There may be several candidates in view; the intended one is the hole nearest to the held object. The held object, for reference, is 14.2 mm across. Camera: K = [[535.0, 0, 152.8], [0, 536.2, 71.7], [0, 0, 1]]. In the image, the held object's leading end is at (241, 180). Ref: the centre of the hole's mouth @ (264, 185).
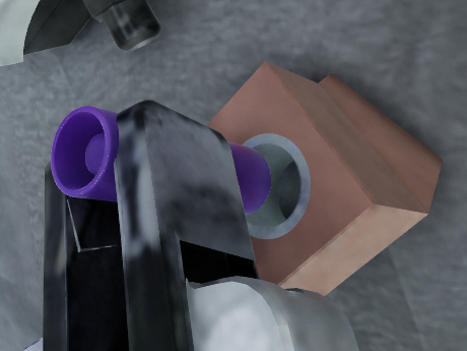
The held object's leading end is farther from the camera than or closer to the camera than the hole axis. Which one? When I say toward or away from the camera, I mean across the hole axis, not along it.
Farther

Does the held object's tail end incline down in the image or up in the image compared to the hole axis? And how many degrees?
0 deg

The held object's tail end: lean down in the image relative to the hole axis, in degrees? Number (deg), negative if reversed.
0

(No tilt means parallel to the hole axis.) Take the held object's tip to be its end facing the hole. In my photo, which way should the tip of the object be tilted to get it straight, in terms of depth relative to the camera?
Toward the camera

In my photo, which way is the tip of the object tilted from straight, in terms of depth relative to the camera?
Away from the camera

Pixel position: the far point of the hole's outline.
(232, 179)

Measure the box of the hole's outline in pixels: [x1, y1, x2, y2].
[232, 143, 300, 228]

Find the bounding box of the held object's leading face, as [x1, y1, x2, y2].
[214, 146, 271, 215]

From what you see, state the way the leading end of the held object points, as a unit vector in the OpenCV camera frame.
[0.67, 0.24, 0.70]

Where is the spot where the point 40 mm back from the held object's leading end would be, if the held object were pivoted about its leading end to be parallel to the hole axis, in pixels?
(86, 151)

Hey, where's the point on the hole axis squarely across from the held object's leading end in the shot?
(249, 182)

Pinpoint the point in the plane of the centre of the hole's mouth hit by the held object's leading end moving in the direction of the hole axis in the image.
(257, 183)
